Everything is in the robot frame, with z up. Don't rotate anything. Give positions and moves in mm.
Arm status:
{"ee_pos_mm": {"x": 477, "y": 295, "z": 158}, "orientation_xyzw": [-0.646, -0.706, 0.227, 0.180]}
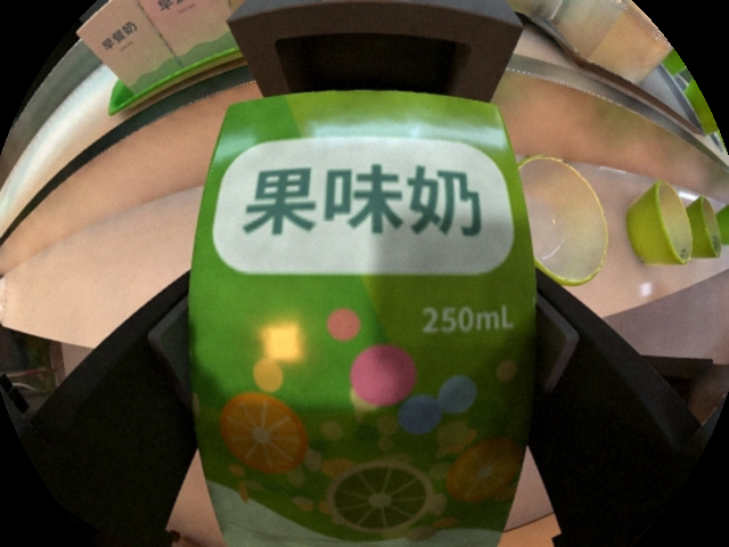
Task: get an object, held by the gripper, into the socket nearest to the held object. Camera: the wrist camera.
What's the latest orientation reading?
[-0.646, -0.706, 0.227, 0.180]
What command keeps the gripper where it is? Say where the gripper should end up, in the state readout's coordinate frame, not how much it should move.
{"x": 477, "y": 295, "z": 158}
